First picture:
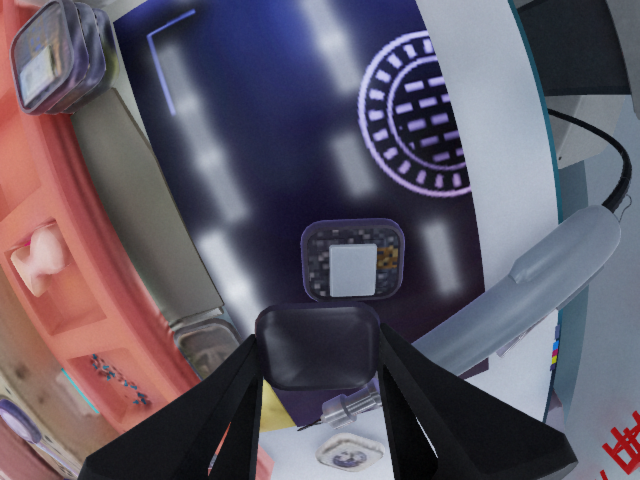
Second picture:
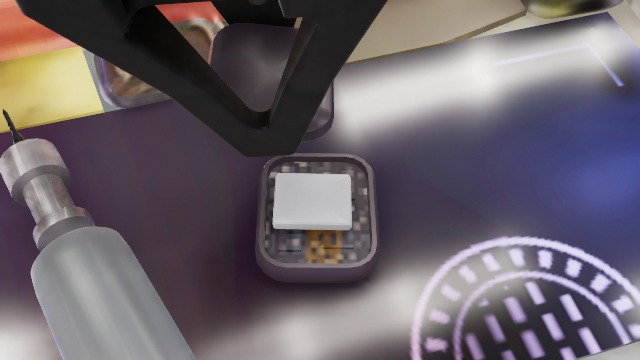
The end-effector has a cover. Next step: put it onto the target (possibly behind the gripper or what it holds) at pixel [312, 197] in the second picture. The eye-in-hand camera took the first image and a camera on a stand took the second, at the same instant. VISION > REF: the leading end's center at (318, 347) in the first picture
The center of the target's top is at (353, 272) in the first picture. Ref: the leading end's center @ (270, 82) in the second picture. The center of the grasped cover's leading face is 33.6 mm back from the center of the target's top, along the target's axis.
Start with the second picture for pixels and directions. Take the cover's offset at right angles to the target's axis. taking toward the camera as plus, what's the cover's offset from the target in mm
-16 mm
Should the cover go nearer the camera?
Yes
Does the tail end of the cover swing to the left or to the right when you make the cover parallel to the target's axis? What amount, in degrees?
Left, 6.3 degrees
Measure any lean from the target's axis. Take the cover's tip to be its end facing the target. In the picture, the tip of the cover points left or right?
left
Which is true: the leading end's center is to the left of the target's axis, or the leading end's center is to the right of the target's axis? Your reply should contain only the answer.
Left
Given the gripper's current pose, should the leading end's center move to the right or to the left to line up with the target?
Right
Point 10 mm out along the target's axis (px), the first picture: (356, 283)
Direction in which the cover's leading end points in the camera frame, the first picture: [-0.02, -0.23, 0.97]
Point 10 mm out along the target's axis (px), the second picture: (313, 178)
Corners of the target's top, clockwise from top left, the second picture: (275, 170), (351, 172), (352, 226), (271, 224)
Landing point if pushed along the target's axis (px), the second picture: (274, 157)
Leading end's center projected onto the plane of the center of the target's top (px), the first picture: (317, 299)
